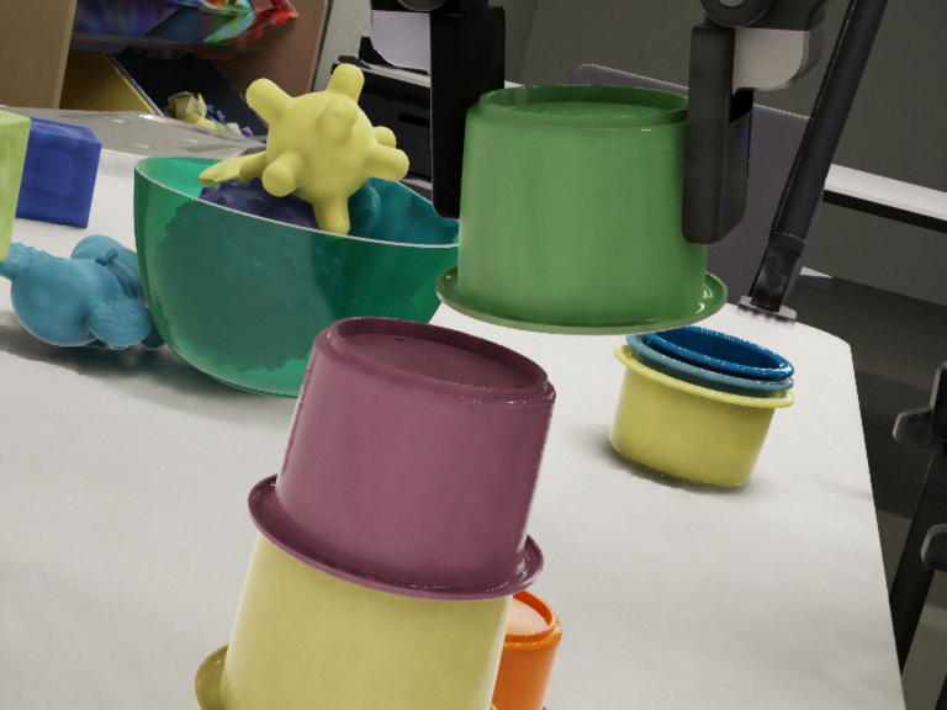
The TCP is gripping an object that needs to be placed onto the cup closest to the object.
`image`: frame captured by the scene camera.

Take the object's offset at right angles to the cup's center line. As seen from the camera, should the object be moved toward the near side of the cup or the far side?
near
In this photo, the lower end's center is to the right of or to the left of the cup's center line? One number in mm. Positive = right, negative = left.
23
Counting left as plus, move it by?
23 mm
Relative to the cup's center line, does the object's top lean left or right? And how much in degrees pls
12° left
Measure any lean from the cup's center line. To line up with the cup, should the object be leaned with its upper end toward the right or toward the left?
Its upper end should be leaned toward the right.
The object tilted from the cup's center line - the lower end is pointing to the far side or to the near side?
Far side
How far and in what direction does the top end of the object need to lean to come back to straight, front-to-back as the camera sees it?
6° away from the camera
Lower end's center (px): [580, 295]
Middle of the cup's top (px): [439, 350]
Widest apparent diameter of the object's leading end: 290 px
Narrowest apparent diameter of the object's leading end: 80 px
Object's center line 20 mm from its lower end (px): [583, 191]
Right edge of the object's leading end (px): [726, 300]
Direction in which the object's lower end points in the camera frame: [-0.01, 0.95, 0.32]
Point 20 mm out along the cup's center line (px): [463, 249]
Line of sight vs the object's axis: 74°
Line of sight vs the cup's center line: 77°
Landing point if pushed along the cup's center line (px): [558, 377]
